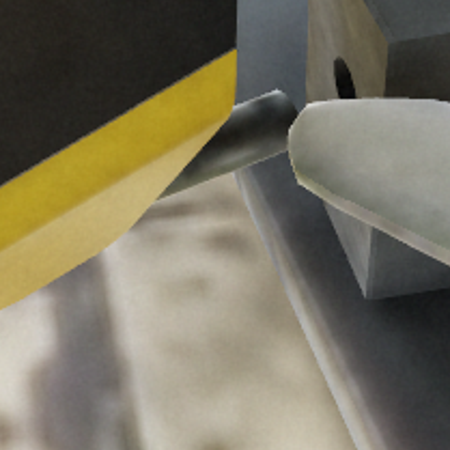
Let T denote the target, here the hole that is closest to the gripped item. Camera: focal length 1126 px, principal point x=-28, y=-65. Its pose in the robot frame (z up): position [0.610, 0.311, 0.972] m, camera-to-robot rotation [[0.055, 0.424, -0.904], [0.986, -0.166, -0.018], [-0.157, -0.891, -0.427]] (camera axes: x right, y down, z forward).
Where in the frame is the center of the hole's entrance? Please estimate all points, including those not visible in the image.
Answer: x=345, y=88
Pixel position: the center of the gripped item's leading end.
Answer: x=288, y=117
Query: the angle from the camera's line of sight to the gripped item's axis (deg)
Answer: 69
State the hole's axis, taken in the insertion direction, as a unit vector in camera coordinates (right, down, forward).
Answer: [0.99, -0.17, -0.02]
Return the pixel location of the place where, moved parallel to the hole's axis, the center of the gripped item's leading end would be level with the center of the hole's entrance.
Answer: x=345, y=108
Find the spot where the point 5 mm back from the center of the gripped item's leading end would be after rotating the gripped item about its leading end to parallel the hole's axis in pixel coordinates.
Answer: x=241, y=125
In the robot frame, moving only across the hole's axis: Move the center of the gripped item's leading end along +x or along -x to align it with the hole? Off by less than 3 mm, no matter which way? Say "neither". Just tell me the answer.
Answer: neither
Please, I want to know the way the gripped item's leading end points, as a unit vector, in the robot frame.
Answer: [-0.24, 0.97, 0.06]
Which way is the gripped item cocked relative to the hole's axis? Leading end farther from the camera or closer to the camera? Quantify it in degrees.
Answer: 9° farther
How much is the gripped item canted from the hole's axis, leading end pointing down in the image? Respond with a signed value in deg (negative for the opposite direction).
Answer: -11
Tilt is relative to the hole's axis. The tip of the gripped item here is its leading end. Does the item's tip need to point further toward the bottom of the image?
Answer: Yes
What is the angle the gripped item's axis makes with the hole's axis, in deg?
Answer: 14
